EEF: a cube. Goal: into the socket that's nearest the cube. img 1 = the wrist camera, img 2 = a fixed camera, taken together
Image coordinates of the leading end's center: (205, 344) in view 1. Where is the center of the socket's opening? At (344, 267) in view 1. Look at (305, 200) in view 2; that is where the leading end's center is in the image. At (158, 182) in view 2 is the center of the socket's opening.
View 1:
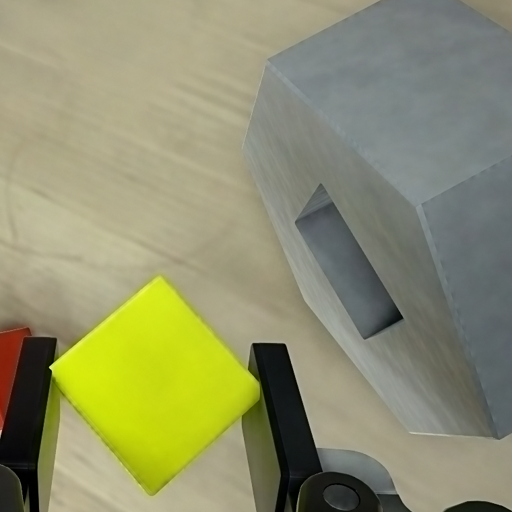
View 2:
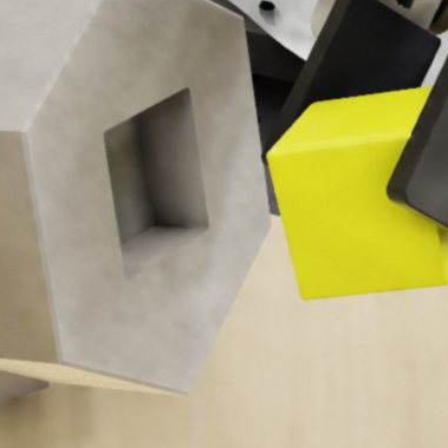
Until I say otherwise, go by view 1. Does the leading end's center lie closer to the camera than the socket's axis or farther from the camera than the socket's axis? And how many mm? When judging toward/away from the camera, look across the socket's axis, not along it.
Farther, 2.1 mm
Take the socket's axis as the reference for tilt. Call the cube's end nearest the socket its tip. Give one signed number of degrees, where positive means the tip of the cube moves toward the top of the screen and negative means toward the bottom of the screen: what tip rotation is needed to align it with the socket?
-12
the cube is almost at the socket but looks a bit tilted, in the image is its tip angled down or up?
its tip is angled up.
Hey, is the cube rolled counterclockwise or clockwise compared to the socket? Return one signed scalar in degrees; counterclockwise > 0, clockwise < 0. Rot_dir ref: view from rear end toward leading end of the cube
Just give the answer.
2
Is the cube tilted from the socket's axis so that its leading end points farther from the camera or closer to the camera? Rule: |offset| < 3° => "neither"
Farther
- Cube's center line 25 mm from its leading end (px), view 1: (113, 425)
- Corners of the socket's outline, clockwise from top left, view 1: (321, 181), (406, 323), (363, 340), (294, 222)
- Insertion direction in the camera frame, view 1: [0.88, -0.47, 0.06]
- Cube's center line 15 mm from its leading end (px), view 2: (381, 190)
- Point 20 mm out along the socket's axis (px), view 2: (246, 186)
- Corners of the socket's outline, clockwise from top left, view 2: (102, 132), (189, 85), (209, 229), (125, 281)
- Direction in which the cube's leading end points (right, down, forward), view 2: [-0.91, 0.11, 0.39]
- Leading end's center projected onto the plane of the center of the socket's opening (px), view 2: (160, 192)
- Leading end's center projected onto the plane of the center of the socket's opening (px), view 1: (342, 270)
